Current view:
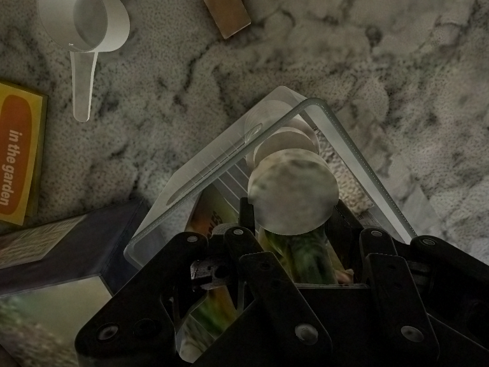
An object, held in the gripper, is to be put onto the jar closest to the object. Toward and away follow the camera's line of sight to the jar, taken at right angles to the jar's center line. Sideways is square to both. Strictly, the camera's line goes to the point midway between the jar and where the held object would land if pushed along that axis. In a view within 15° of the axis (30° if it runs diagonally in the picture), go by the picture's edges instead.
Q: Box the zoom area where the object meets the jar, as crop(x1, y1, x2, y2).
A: crop(190, 90, 360, 260)
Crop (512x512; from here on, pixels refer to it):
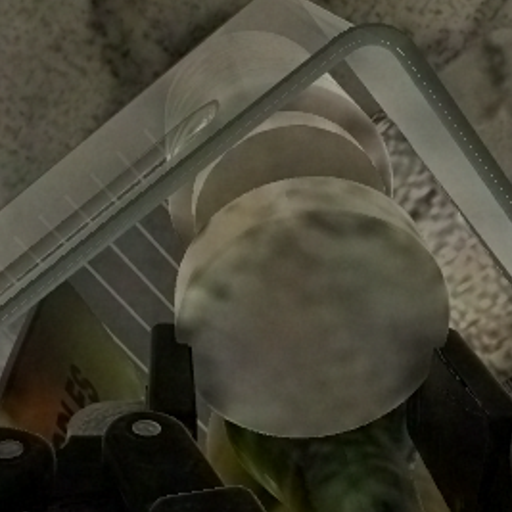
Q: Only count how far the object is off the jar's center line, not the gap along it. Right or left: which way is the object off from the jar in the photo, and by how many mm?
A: Left, 3.1 mm
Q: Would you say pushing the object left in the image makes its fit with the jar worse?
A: Yes
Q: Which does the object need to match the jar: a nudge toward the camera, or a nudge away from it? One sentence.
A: It needs a nudge toward the camera.
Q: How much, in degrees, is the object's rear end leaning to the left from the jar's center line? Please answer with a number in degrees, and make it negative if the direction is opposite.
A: 3
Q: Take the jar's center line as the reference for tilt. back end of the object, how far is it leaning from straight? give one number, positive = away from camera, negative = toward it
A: +6°
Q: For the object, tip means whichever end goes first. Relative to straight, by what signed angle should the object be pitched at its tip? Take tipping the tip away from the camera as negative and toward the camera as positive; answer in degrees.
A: -6°
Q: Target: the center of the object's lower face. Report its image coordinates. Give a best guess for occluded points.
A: (302, 292)
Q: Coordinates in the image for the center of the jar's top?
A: (291, 220)
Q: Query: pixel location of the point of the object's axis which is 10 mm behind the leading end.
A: (310, 322)
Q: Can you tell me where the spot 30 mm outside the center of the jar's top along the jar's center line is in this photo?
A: (314, 276)
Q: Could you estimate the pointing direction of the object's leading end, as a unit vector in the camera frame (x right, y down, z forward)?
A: [-0.01, -0.50, 0.87]
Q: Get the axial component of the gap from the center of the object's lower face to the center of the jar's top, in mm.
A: 28.9 mm
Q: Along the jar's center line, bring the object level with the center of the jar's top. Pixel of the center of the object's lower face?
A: (282, 236)
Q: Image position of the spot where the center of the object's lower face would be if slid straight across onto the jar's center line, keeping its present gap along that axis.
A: (313, 274)
